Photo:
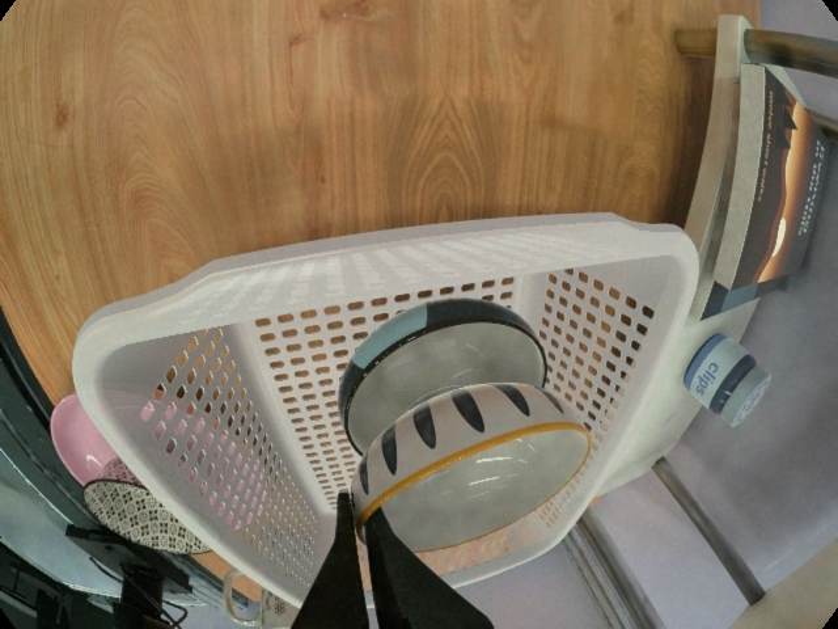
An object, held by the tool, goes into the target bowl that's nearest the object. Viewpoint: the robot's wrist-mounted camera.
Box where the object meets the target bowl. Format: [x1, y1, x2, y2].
[260, 209, 680, 629]
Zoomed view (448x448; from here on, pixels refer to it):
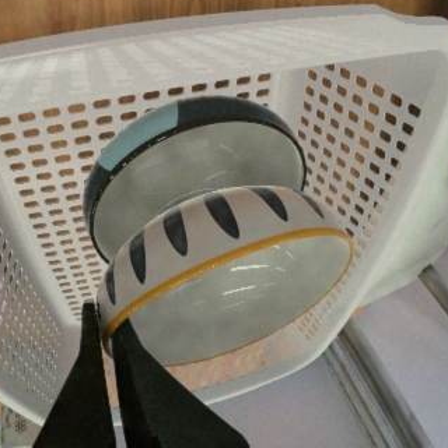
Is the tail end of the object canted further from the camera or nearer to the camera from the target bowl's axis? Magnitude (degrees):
4.3° further
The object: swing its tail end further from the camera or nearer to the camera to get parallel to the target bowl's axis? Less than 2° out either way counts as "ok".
Nearer
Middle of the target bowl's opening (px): [206, 215]
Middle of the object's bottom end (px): [196, 224]
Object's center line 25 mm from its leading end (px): [215, 265]
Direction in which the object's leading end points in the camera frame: [-0.28, -0.56, 0.78]
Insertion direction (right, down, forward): [-0.26, -0.51, 0.82]
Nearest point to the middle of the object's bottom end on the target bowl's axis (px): [208, 219]
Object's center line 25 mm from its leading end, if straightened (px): [214, 263]
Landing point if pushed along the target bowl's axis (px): [194, 219]
